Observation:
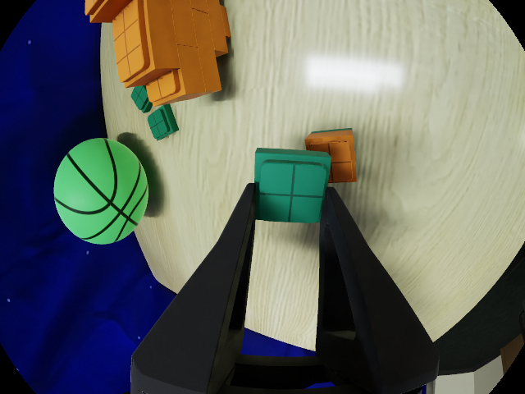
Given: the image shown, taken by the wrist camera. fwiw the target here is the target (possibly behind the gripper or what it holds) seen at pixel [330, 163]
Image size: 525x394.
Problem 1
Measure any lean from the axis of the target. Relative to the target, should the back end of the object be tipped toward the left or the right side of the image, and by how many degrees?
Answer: Toward the left side, 17 degrees

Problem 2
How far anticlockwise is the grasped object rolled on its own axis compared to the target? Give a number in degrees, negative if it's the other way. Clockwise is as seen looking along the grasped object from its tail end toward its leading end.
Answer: -15

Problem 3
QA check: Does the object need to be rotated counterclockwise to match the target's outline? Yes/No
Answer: Yes

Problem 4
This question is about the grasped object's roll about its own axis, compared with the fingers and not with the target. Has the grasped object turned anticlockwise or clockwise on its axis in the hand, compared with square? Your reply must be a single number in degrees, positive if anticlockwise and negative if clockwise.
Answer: 0

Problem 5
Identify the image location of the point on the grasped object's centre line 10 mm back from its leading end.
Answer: [291, 191]

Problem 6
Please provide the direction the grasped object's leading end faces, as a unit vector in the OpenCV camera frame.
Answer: [0.06, -0.44, 0.90]

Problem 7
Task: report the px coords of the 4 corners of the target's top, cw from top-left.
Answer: [307, 144], [349, 140], [353, 181], [313, 183]

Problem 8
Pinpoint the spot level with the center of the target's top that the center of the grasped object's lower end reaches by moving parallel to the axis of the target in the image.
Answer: [306, 156]

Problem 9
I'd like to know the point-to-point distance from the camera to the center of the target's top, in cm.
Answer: 13.3 cm

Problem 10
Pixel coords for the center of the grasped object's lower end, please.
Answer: [289, 182]

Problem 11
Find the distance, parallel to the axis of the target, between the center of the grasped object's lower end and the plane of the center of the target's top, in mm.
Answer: 40.8 mm

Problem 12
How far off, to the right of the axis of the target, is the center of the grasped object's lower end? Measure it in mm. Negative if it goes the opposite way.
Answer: -15.8

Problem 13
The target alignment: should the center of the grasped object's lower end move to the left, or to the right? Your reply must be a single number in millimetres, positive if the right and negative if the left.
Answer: 15.8

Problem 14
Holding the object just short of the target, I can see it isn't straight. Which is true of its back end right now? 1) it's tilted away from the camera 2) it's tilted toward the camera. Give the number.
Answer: 2

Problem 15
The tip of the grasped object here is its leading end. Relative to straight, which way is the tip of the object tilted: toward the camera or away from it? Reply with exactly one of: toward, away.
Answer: away
